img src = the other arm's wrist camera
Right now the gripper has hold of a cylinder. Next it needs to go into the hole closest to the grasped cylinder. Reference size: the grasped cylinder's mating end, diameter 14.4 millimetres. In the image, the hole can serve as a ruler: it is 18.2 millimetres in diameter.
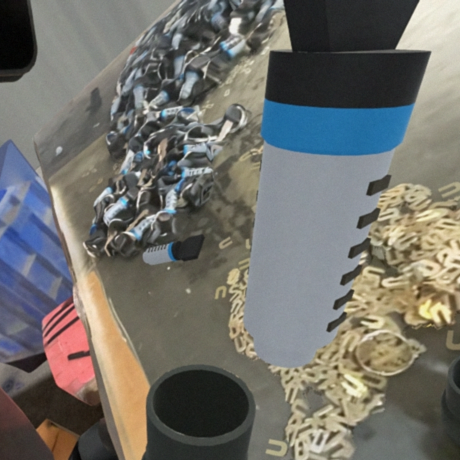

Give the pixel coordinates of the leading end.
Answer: (283, 349)
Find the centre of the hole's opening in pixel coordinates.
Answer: (201, 398)
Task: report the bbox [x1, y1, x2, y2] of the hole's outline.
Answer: [152, 367, 250, 436]
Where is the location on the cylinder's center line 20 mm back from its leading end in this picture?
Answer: (309, 228)
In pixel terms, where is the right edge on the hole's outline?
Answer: (250, 406)
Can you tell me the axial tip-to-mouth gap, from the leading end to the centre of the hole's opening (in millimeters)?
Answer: 12
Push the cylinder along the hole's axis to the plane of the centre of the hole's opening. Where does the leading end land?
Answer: (271, 401)
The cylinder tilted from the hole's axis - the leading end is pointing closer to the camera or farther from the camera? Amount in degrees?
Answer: 0.3° closer
